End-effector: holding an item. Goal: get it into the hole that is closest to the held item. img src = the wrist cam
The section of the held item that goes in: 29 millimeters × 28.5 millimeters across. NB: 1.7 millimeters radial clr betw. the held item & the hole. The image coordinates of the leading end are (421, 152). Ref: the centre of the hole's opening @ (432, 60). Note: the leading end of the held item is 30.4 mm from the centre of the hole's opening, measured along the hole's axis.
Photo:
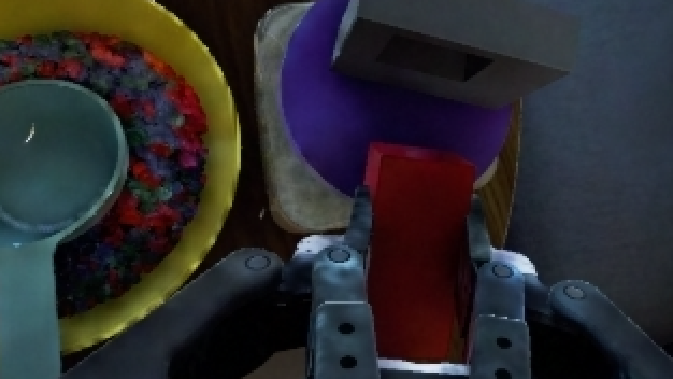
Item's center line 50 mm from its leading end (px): (396, 309)
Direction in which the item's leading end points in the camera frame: [0.15, -0.99, -0.02]
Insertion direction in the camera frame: [0.15, -0.95, 0.26]
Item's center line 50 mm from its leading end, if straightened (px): (391, 320)
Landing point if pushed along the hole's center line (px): (437, 61)

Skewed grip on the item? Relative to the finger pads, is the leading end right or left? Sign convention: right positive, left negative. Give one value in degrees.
1.0

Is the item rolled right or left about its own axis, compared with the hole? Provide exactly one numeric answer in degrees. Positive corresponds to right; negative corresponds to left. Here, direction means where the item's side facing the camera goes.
-0.3

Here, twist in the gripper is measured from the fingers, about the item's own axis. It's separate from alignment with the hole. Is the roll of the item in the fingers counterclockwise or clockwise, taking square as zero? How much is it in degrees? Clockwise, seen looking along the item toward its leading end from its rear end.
Clockwise, 8.6 degrees

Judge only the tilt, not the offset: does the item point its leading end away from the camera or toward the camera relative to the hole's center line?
Toward

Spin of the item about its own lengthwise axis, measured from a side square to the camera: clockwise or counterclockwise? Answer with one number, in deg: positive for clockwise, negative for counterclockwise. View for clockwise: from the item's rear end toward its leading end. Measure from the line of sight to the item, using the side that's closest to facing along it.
12.5
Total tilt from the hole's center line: 16.2 degrees
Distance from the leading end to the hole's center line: 1.7 mm
